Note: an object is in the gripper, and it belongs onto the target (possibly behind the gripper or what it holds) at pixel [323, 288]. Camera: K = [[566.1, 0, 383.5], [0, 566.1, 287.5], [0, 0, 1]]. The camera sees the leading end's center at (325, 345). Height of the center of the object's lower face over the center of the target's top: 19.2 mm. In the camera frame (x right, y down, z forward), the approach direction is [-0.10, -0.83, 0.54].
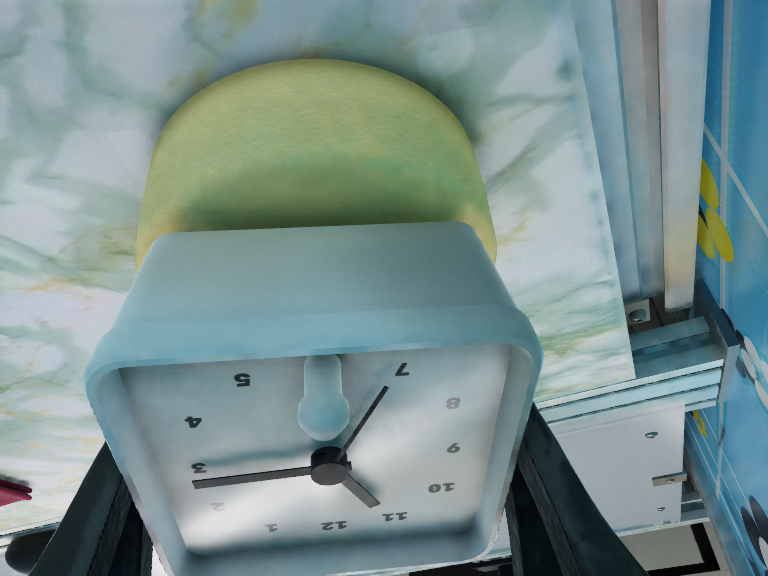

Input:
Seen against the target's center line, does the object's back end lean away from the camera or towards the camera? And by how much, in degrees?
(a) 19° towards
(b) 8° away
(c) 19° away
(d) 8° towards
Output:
a
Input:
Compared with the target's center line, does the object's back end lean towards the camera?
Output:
Yes
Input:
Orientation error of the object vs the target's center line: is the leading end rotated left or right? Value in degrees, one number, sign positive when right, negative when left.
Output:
0
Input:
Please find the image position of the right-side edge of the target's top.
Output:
(491, 280)
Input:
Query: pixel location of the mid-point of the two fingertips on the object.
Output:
(327, 415)
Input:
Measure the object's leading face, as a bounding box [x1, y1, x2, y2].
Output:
[144, 216, 481, 444]
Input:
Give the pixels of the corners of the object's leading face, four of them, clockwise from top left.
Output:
(144, 230), (481, 216), (451, 426), (204, 444)
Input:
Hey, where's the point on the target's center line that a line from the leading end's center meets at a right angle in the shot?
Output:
(326, 347)
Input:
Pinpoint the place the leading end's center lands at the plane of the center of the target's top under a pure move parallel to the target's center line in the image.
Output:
(322, 286)
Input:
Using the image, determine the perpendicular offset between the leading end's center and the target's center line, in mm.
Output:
0.9 mm
